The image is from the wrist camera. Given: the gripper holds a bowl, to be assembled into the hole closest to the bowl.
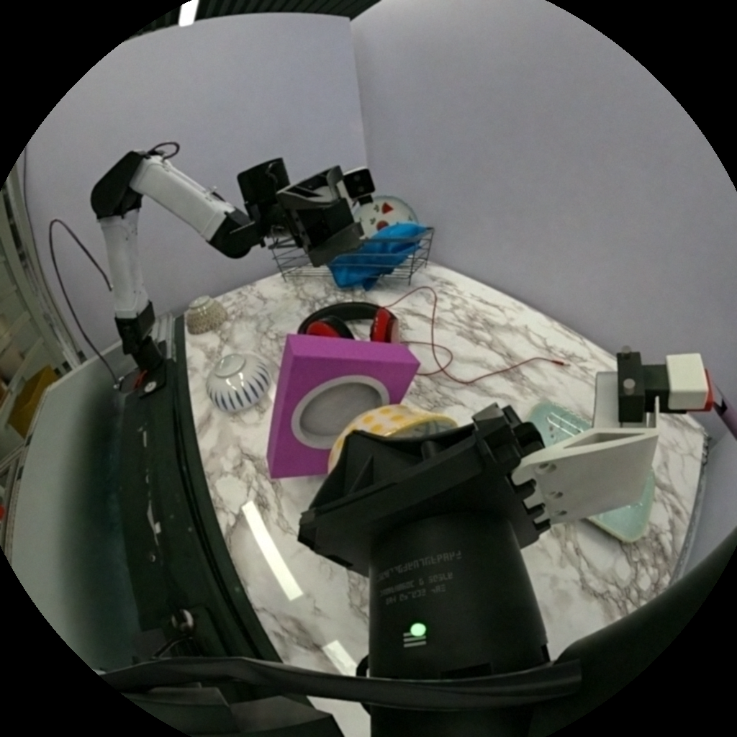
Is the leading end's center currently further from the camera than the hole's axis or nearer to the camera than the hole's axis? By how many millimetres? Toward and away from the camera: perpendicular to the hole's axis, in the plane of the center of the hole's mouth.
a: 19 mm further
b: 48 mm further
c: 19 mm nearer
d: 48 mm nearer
a
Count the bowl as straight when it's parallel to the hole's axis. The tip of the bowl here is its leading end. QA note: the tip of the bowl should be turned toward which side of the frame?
Right
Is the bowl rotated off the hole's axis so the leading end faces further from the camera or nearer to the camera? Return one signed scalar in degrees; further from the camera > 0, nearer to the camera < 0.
1
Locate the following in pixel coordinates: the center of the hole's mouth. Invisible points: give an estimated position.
[342, 416]
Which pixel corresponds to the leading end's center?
[368, 430]
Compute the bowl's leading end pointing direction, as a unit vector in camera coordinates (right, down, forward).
[-0.46, -0.54, 0.70]
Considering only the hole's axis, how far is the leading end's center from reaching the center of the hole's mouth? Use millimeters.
13 mm
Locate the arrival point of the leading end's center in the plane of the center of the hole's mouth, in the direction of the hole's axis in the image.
[362, 420]
